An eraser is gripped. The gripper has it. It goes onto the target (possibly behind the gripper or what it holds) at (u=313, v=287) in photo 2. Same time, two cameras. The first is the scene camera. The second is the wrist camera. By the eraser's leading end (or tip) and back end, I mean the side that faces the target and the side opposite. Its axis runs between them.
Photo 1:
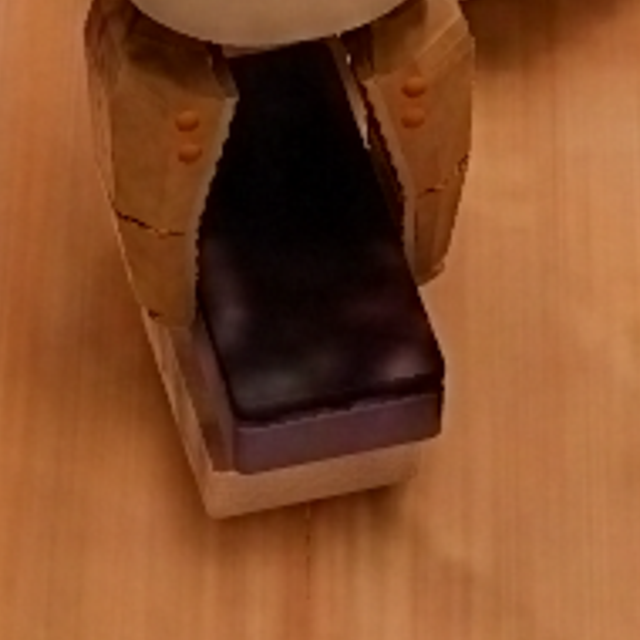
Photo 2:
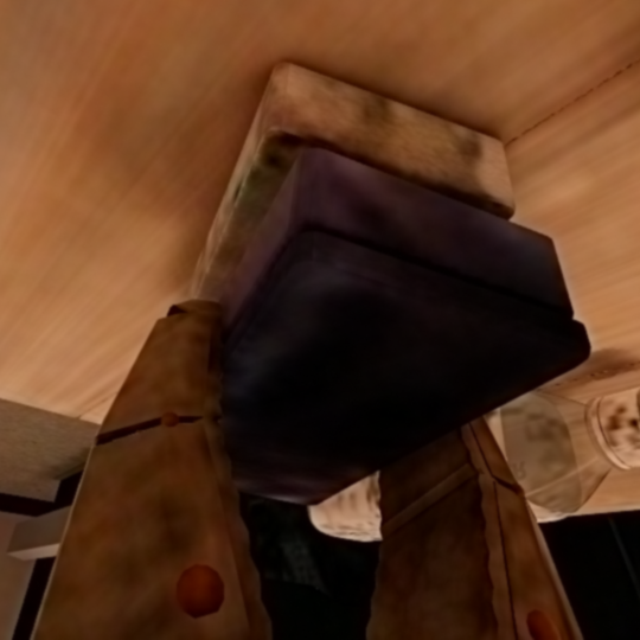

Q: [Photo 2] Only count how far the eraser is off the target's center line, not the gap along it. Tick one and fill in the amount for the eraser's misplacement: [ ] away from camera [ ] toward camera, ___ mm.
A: Away from camera, 5 mm

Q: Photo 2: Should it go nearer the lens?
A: Yes

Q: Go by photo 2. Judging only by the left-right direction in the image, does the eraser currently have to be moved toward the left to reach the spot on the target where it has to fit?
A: Yes

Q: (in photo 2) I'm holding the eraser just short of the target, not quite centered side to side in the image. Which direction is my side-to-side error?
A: Rightward.

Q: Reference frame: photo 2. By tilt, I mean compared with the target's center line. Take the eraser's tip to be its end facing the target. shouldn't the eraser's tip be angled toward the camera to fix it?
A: yes

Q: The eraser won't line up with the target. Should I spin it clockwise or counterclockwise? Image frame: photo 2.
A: Spin it 2° counterclockwise.

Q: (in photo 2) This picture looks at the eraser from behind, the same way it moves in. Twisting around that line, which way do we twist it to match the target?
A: Counterclockwise.
